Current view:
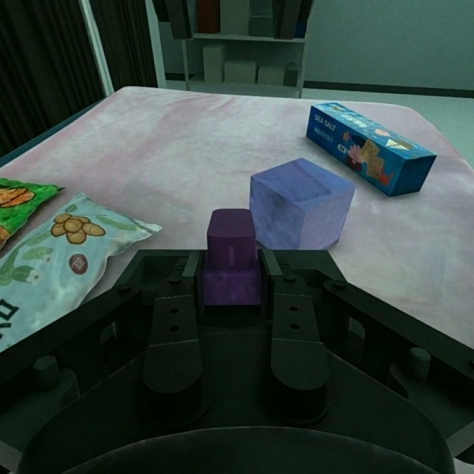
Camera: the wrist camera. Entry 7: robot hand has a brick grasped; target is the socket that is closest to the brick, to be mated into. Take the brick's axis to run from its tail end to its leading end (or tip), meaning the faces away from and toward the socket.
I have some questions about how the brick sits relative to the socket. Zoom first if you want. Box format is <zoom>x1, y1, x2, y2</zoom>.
<zoom>160, 190, 320, 350</zoom>
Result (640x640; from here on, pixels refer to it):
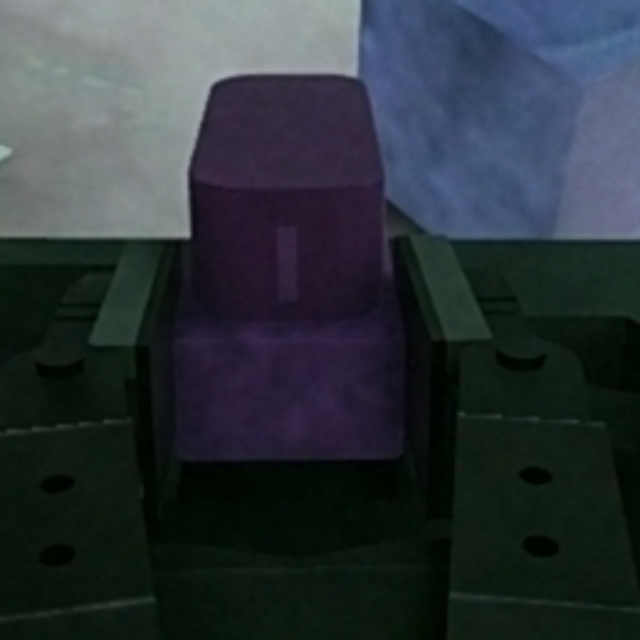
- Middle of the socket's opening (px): (288, 362)
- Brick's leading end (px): (290, 347)
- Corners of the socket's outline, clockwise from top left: (199, 264), (385, 265), (414, 500), (153, 499)
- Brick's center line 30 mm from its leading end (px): (288, 165)
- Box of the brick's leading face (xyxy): [174, 265, 403, 462]
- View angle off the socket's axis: 58°
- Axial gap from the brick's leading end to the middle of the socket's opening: 4 mm
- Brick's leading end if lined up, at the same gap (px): (288, 341)
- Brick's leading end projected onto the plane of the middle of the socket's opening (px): (290, 369)

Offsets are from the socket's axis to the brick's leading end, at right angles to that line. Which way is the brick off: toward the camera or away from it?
Toward the camera, 2 mm.

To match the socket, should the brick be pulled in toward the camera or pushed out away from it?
Pushed out

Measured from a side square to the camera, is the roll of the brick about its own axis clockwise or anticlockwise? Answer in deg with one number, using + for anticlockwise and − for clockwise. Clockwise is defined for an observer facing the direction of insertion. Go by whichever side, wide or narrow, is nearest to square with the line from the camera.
-1

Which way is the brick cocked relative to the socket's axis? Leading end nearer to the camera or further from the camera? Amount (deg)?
Nearer, 4°

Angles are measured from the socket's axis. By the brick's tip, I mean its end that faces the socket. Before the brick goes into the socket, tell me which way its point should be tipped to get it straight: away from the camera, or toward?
Away

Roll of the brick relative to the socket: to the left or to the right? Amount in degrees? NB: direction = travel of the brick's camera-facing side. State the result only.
Right, 1°
